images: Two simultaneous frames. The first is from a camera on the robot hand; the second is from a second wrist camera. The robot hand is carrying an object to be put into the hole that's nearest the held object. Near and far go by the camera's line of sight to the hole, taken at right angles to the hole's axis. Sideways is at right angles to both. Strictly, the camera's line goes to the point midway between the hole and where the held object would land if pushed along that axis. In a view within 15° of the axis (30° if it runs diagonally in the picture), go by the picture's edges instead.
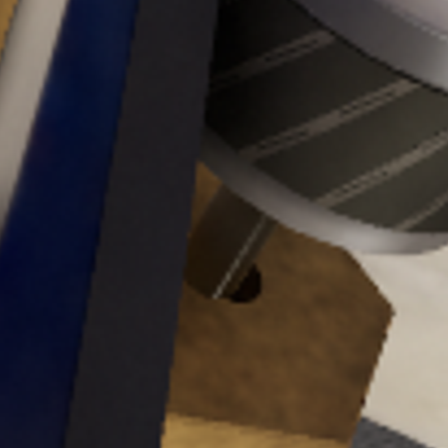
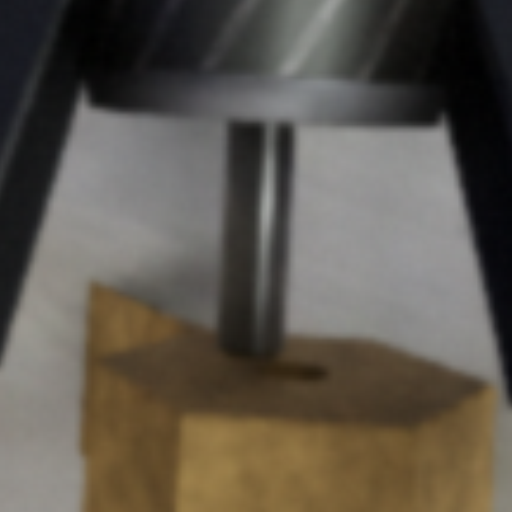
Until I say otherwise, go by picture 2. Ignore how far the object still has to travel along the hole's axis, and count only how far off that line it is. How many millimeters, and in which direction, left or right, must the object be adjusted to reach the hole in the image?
5 mm, right

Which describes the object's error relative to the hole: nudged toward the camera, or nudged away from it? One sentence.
It's nudged toward the camera.
